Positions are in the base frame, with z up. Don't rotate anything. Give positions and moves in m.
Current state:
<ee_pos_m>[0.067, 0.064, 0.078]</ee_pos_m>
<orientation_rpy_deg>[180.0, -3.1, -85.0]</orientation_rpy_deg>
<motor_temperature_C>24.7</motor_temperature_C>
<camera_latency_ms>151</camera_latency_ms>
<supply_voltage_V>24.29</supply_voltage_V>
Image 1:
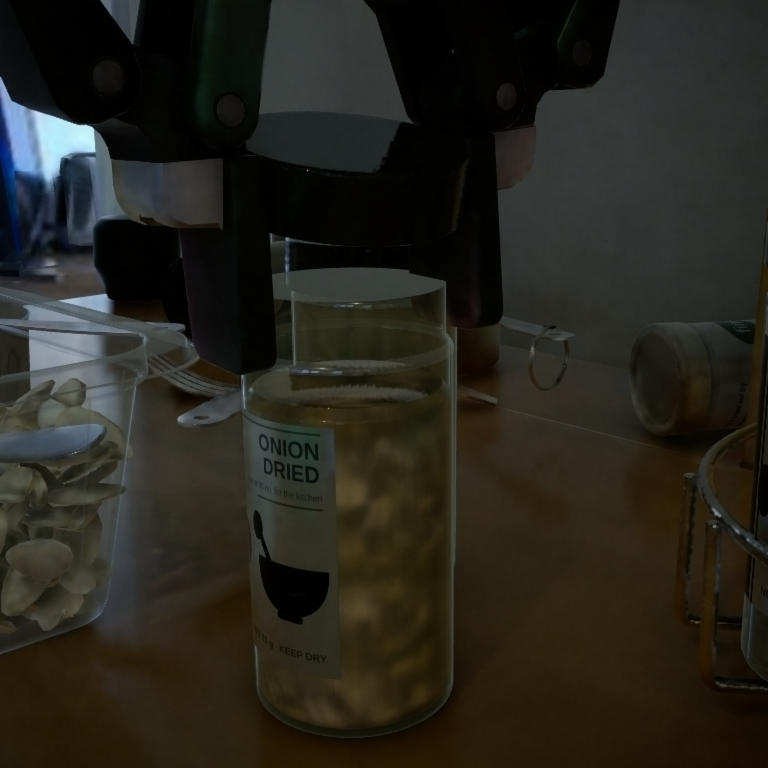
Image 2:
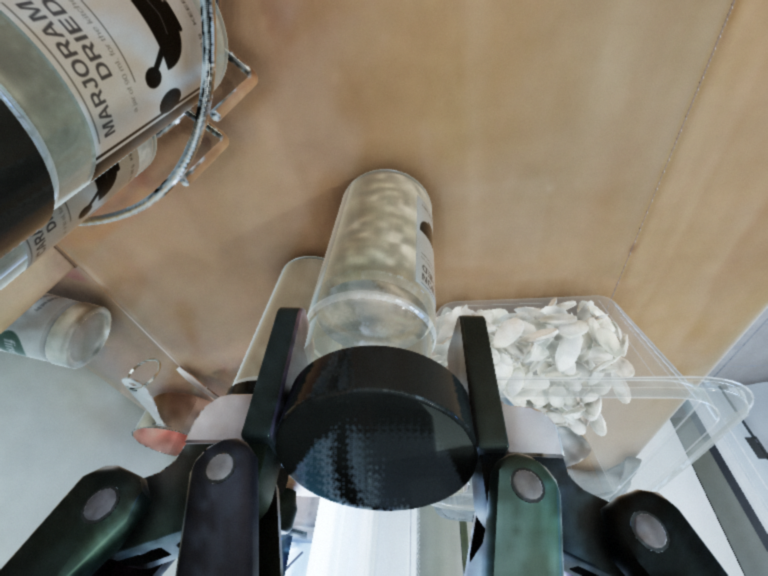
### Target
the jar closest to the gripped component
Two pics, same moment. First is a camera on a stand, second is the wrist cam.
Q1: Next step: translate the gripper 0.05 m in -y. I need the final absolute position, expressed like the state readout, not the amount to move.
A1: [0.067, 0.014, 0.078]
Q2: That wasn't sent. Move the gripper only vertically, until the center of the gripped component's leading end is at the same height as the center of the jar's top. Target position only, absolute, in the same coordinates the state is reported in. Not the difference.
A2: [0.067, 0.064, 0.062]
